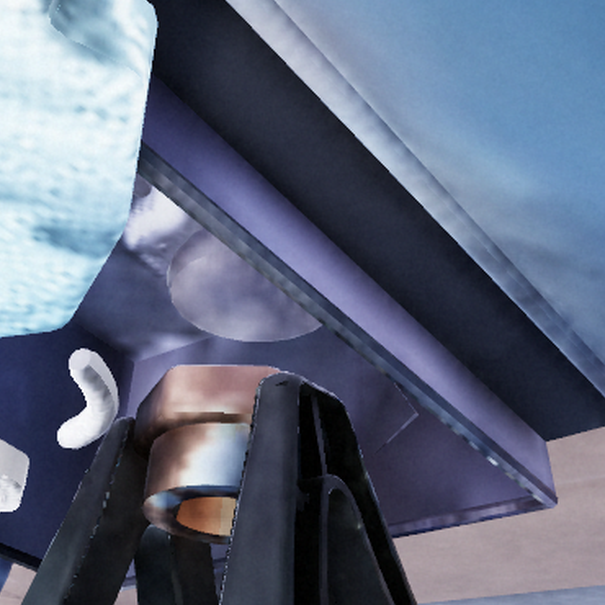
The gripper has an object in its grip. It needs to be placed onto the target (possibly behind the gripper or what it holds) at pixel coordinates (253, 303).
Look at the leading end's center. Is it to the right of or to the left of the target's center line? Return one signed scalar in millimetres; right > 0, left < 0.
-2.2
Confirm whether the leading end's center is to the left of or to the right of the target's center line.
left
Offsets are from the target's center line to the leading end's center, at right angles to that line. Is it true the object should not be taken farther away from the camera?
No
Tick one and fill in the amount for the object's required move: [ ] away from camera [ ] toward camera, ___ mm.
Away from camera, 13.2 mm
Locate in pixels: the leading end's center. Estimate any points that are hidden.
(233, 404)
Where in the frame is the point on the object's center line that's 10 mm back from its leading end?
(228, 472)
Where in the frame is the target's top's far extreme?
(250, 346)
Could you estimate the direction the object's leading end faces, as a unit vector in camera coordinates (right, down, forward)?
[0.07, -0.74, 0.67]
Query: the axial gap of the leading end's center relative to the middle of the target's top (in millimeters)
25.9
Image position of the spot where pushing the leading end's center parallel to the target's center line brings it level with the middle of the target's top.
(243, 258)
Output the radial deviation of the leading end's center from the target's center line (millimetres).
13.4
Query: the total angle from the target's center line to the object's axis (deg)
1
